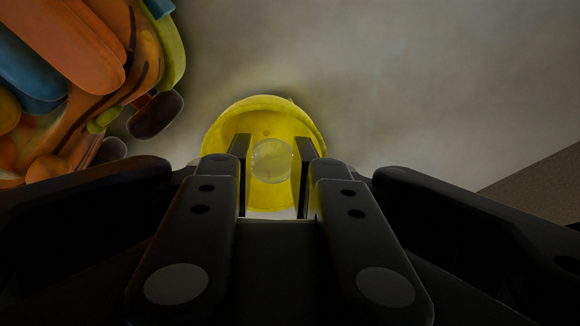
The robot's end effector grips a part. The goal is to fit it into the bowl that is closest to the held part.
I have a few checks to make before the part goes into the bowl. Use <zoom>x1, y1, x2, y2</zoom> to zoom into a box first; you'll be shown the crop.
<zoom>150, 30, 400, 280</zoom>
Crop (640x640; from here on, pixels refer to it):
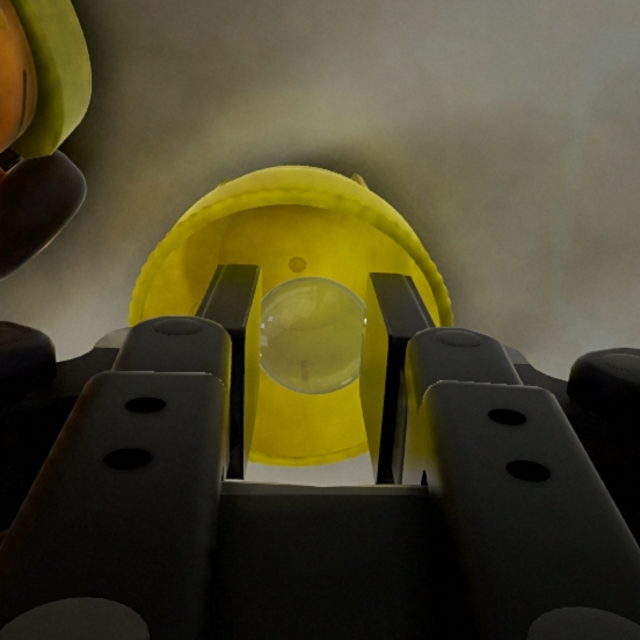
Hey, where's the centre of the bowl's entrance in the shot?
(292, 344)
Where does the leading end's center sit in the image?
(313, 331)
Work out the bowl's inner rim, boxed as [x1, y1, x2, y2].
[141, 205, 440, 459]
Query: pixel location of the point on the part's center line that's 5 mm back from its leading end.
(313, 343)
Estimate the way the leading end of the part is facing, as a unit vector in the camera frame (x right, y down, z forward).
[-0.05, -0.42, 0.91]
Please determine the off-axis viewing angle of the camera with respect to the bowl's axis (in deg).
32
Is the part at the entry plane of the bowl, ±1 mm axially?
no
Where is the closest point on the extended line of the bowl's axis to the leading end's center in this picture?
(291, 358)
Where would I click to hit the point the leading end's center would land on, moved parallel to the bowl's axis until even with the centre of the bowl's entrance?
(313, 318)
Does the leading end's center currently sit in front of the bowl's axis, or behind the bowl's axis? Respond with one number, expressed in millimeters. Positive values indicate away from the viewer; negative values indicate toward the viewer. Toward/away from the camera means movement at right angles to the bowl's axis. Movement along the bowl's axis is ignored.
-6
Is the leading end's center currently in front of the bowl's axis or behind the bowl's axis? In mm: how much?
6 mm in front
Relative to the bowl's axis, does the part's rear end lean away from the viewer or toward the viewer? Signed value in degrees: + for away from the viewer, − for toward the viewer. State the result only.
-7
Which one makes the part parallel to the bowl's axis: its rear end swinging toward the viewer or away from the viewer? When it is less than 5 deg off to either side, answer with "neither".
away
